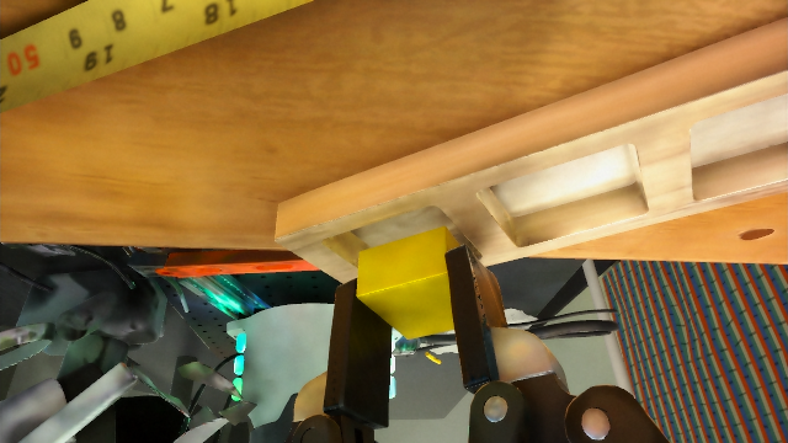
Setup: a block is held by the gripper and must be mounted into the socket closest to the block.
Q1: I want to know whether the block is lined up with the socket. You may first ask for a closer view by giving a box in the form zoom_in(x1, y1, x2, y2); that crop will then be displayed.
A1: zoom_in(220, 80, 580, 440)
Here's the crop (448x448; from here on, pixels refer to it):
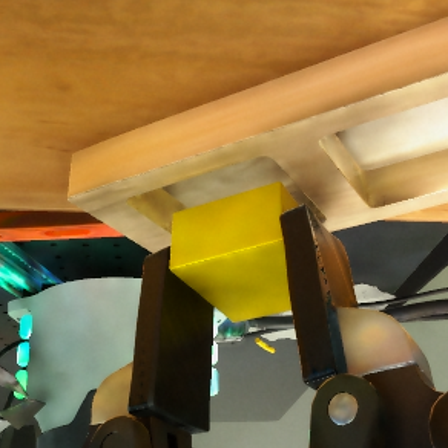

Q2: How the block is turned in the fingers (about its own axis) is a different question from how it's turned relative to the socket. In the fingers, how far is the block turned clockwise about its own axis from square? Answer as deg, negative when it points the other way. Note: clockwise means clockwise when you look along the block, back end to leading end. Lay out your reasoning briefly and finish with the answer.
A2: Across its leading end, its midline runs from (204,243) to (307,215)
Square in the fingers, that would run from (205,244) to (306,214)
So it's rolled about 1° clockwise
Answer: 1

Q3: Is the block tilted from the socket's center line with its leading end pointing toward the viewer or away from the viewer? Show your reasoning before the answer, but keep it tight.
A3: Leading end at (254,229)
10 mm back along its center line: (255,265)
If it were straight, that would be at (257,267)
The difference has a component of 2.0 px toward the viewer
At about 1.55 px/mm, that's 2.0 / 1.55 = 1.3 mm
Its back end leans asin(1.3 / 10) = 7° that way, so its leading end points away from the viewer
Answer: away

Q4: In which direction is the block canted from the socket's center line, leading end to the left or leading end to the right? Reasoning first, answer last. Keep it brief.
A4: Leading end at (254,229)
10 mm back along its center line: (255,265)
If it were straight, that would be at (257,267)
The difference has a component of 1.1 px to the left
At about 4.19 px/mm, that's 1.1 / 4.19 = 0.3 mm
Its back end leans asin(0.3 / 10) = 2° that way, so its leading end points to the right
Answer: right

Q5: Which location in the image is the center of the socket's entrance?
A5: (229,210)

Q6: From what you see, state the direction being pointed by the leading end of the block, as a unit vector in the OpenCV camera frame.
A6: [0.00, -0.79, 0.61]

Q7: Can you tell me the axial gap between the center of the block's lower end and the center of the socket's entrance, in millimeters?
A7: 6.1

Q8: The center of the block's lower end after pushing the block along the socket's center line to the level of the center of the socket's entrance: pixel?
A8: (252,208)
